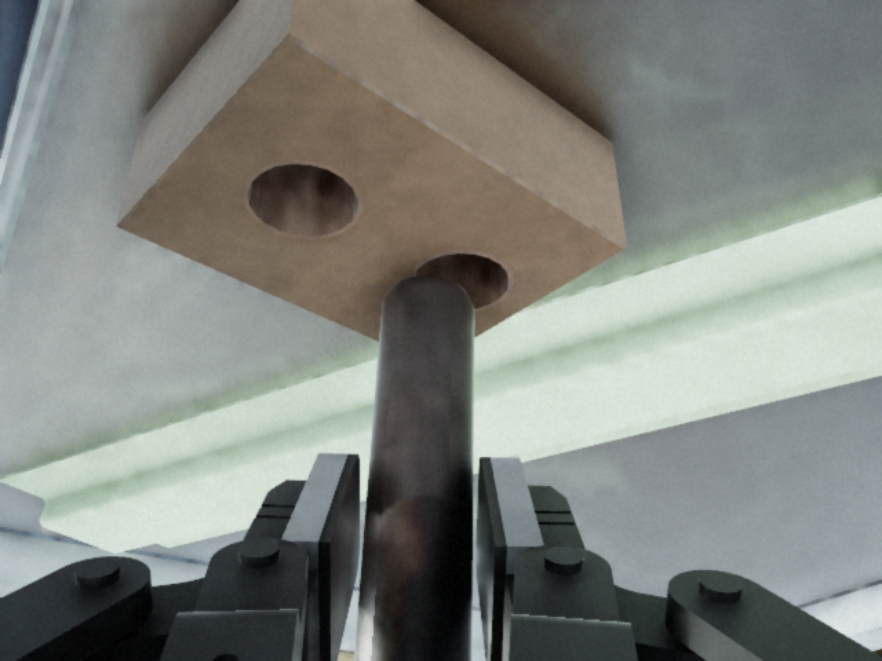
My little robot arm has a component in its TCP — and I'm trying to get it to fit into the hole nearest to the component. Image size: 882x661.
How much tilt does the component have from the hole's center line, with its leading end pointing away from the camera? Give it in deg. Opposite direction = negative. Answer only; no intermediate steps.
-5
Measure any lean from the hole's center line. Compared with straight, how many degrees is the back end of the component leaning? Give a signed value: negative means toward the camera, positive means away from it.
+5°
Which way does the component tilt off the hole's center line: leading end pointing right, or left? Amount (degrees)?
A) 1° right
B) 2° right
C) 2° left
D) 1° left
B
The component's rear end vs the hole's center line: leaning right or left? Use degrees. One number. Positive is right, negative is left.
-2
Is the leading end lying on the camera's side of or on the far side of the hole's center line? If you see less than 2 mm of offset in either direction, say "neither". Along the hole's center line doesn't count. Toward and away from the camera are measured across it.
neither
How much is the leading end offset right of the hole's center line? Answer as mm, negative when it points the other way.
-6.3
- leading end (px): (428, 295)
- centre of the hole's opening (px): (460, 283)
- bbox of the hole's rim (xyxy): [412, 253, 508, 309]
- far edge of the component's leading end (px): (429, 316)
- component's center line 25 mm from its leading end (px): (423, 415)
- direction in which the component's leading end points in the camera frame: [0.03, -0.88, 0.47]
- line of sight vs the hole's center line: 54°
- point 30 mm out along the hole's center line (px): (463, 419)
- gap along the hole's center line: 3.4 mm
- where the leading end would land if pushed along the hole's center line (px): (428, 281)
